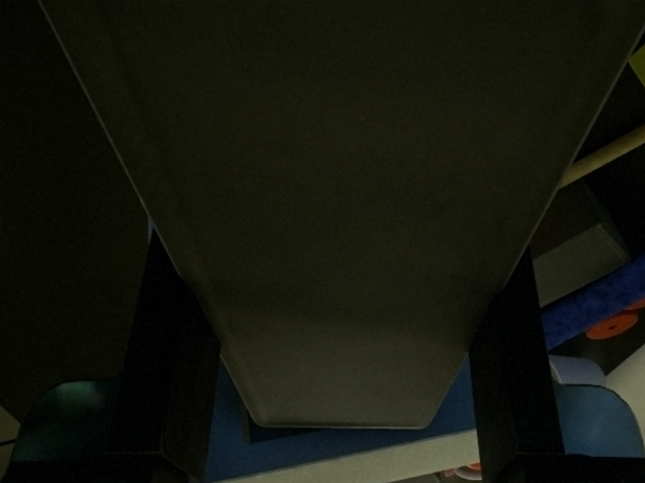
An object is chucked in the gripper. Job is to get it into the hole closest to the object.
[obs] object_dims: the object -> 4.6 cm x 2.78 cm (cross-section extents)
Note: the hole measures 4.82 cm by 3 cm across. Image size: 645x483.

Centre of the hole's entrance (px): [326, 376]
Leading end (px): [344, 378]
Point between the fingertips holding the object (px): [346, 238]
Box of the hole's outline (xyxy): [233, 316, 422, 445]
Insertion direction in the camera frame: [-0.10, 0.51, 0.85]
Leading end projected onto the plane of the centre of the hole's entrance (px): [344, 382]
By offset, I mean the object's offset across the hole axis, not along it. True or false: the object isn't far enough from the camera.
True
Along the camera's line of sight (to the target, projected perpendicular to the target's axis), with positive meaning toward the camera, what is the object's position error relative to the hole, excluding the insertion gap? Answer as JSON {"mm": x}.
{"mm": 2.2}
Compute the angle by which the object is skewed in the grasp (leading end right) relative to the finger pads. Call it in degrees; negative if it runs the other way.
0
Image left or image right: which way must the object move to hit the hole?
Image left
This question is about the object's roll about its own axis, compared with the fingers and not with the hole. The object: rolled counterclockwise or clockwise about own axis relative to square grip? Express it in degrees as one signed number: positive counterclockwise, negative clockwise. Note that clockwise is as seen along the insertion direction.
-1
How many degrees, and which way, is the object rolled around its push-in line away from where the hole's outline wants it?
12° clockwise.
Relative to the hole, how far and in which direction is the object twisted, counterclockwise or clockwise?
It's twisted 12° clockwise.
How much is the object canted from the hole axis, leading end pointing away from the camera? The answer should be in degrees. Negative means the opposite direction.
4
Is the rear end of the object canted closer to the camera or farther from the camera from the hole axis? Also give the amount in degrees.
4 degrees closer
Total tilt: 4 degrees
